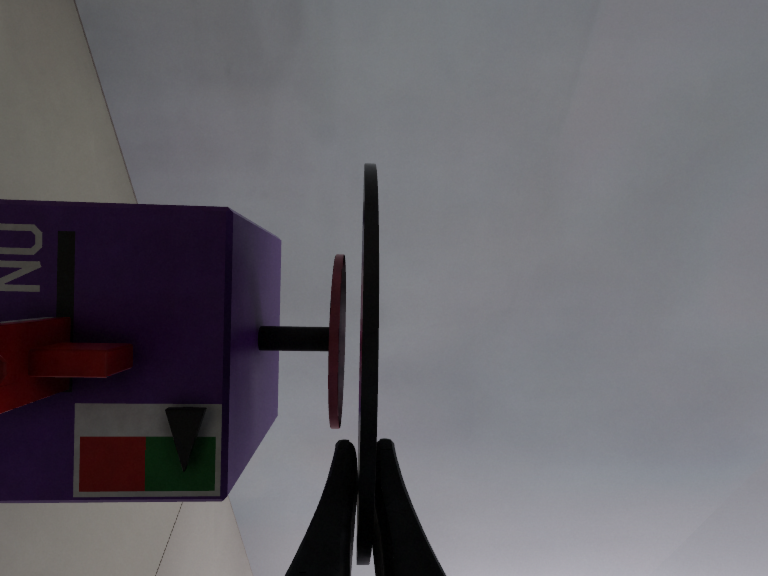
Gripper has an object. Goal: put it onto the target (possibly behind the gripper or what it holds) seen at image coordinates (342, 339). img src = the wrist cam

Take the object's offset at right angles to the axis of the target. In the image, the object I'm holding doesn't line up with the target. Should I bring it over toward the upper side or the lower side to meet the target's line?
upper
